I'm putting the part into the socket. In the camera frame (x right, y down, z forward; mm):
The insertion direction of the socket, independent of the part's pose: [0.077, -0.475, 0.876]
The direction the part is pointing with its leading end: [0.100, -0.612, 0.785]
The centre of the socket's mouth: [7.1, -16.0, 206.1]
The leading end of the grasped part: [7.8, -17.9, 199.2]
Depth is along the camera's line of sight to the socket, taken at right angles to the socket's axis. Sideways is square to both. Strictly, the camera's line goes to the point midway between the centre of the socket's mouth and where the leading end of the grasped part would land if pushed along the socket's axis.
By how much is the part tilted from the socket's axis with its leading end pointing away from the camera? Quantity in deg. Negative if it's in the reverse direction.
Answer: -9
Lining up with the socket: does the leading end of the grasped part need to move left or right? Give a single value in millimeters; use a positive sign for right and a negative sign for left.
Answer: -0.6
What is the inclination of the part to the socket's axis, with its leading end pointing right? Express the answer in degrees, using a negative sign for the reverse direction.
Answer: 1
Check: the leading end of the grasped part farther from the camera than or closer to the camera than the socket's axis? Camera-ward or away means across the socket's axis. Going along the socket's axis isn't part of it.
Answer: closer
